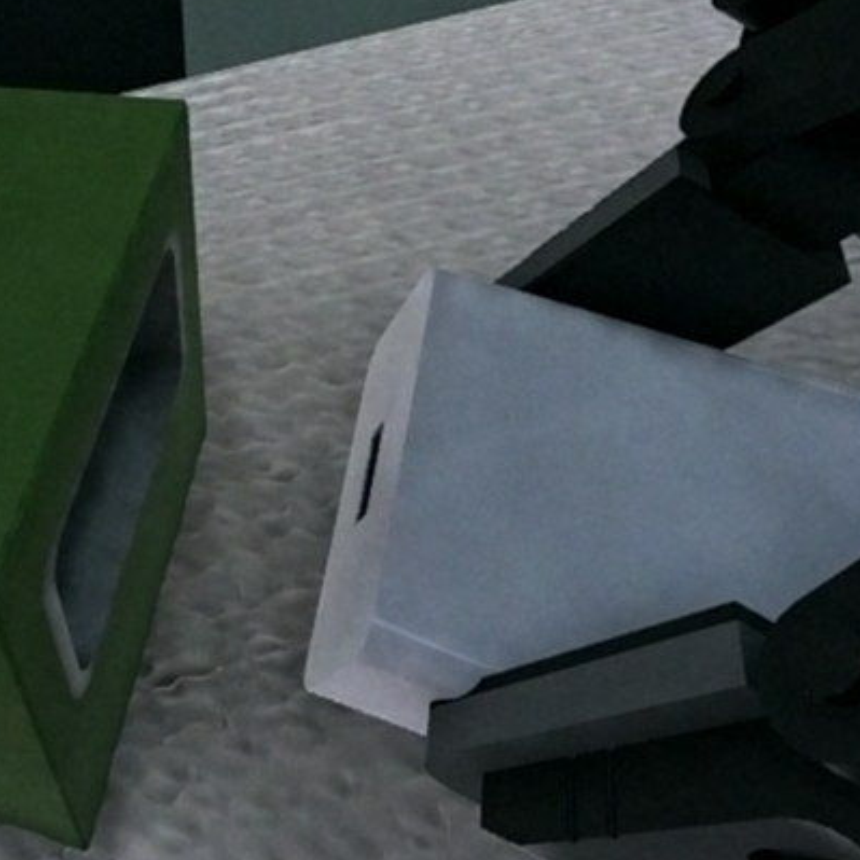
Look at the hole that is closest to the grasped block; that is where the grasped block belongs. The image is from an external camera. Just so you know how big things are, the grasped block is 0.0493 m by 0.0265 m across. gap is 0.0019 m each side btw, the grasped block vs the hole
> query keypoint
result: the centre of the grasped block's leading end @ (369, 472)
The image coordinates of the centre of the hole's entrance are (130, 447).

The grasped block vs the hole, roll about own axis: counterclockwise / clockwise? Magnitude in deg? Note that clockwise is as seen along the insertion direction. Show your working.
Across its leading end, its midline runs from (329, 676) to (402, 306)
Matched to the hole, that would run from (341, 665) to (391, 324)
So it's rolled about 10° counterclockwise
Answer: 10° counterclockwise

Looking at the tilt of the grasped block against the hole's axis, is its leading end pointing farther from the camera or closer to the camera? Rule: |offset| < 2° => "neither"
Closer

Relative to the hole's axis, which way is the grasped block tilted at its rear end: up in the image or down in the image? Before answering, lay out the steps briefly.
Leading end at (369, 472)
30 mm back along its center line: (631, 560)
If it were straight, that would be at (658, 528)
The difference has a component of 37.2 px down in the image
At about 9.06 px/mm, that's 37.2 / 9.06 = 4.1 mm
Its rear end leans asin(4.1 / 30) = 8° that way, so its leading end points up in the image
Answer: Down

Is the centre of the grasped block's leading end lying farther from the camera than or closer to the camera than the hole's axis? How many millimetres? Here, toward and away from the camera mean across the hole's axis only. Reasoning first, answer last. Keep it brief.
Leading end at (369, 472), hole at (130, 447)
Gap along the axis ≈ 30.1 mm
Pushed straight in, it lands at (128, 425)
Its miss has a component of 5.4 px closer to the camera
Scale that way ≈ 1.75 px/mm
Offset = 5.4 / 1.75 = 3.1 mm
Answer: 3.1 mm closer

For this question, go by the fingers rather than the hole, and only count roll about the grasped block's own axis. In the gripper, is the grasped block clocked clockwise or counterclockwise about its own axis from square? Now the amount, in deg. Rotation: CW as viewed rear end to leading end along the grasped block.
10° counterclockwise
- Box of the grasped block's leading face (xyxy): [299, 251, 438, 695]
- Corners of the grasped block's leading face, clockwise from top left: (438, 251), (366, 653), (299, 695), (371, 352)
